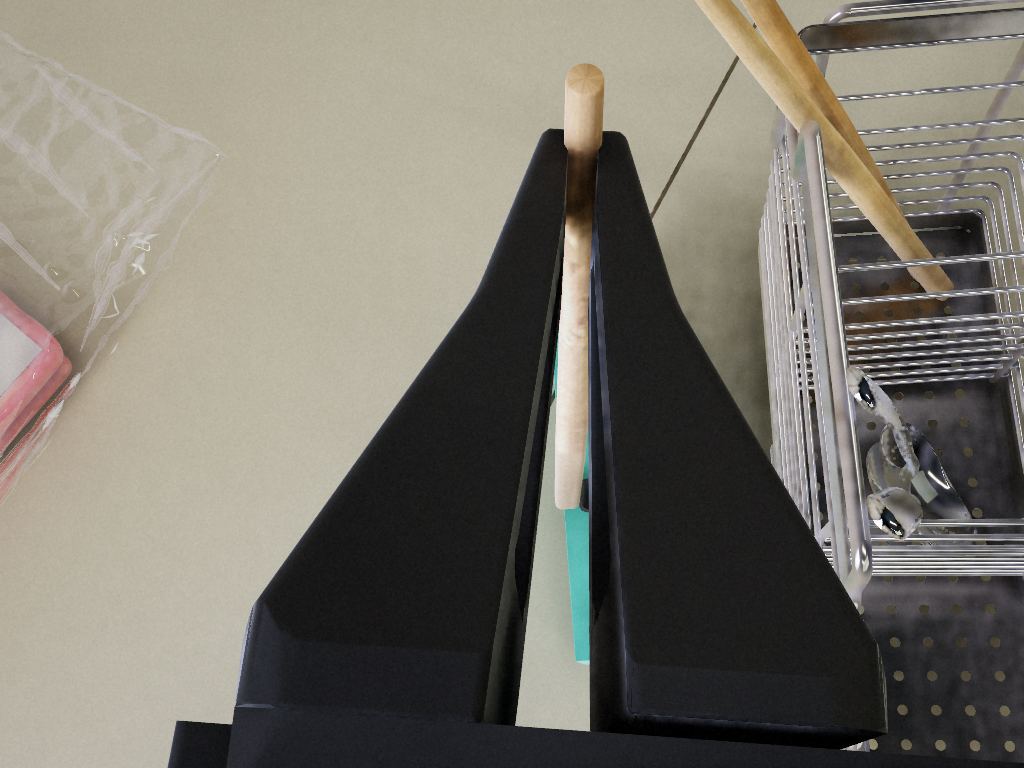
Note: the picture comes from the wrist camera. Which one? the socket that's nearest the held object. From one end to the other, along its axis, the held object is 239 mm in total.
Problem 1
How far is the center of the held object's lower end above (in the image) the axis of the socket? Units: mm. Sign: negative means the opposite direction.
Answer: -1.2
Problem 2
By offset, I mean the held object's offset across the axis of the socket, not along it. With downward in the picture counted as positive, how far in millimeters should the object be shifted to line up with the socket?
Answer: -1.2 mm
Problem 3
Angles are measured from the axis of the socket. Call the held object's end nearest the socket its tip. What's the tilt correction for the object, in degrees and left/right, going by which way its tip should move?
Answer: 7° right
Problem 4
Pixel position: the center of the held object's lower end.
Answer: (567, 497)
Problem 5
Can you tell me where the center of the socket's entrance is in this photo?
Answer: (595, 494)
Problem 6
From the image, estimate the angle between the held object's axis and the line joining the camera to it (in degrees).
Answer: 11°
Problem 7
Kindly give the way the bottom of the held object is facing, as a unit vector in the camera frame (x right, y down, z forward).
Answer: [0.05, 0.31, 0.95]
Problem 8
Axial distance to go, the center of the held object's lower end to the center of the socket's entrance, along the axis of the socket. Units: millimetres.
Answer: Unclear when looking along the axis: roughly 0 to 16 mm. A side view would settle it.
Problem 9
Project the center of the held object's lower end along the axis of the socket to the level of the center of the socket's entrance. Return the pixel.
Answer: (567, 499)
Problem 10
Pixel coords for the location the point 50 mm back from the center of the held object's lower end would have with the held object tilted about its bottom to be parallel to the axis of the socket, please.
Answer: (548, 465)
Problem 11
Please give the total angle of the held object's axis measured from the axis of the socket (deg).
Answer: 7°
